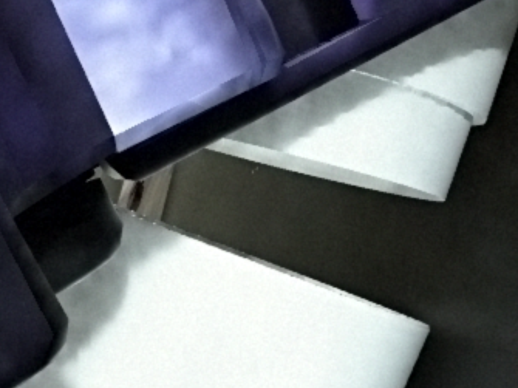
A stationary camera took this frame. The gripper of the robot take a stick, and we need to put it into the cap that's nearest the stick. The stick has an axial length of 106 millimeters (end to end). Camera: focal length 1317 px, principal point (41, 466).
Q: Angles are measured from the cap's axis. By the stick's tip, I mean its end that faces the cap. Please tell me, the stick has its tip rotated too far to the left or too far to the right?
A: Too far to the right.
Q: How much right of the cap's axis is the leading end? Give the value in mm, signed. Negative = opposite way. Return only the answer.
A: +0.4
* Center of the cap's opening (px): (241, 254)
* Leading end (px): (280, 167)
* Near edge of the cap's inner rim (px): (239, 256)
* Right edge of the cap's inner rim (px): (415, 320)
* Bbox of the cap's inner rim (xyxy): [70, 189, 415, 320]
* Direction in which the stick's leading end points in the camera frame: [-0.24, 0.95, 0.22]
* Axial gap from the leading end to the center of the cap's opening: 7.0 mm
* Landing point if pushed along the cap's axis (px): (245, 255)
